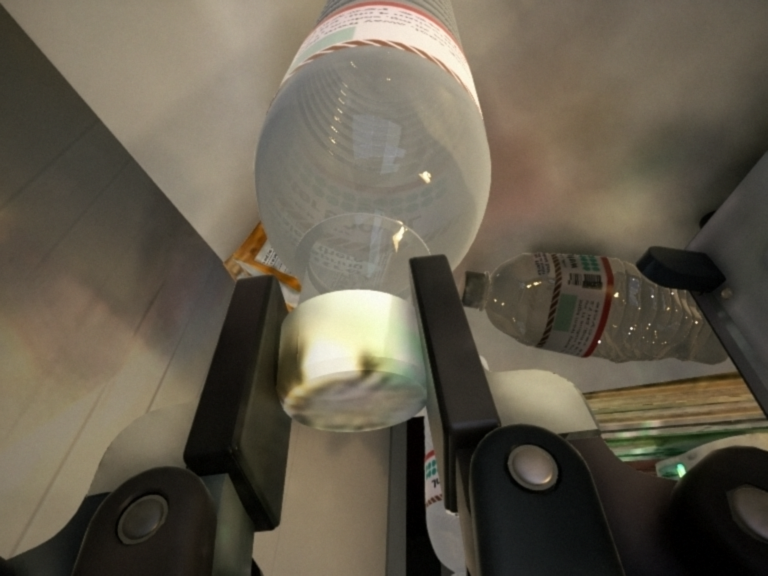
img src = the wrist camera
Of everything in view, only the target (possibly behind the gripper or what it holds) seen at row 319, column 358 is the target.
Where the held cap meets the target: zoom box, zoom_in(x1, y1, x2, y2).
zoom_in(240, 210, 450, 420)
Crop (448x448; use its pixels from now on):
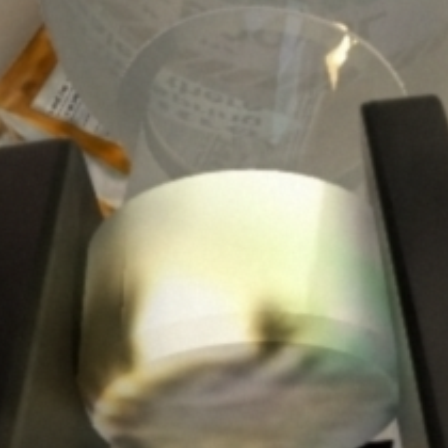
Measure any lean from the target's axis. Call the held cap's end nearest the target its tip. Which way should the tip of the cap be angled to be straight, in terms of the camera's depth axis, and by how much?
Away from the camera, 4°
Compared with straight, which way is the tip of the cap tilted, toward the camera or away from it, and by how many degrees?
Toward the camera, 4°
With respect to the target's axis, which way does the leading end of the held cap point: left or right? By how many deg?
Left, 7 degrees
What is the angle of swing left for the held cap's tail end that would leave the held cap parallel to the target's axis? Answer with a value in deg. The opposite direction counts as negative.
7
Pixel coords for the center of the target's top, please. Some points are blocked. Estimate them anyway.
[252, 233]
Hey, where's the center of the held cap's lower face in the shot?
[243, 266]
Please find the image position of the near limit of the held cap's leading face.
[254, 169]
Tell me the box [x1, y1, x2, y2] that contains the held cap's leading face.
[86, 170, 395, 340]
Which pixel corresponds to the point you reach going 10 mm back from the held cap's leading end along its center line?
[247, 369]
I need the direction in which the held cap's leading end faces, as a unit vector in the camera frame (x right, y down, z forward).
[-0.08, -0.77, 0.63]
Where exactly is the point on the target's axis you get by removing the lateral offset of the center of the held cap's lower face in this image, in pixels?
[248, 265]
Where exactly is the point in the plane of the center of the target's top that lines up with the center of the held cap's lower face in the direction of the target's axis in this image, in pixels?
[246, 233]
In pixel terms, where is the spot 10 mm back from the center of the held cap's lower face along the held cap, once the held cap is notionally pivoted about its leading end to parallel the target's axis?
[231, 364]
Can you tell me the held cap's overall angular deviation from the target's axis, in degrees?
8 degrees
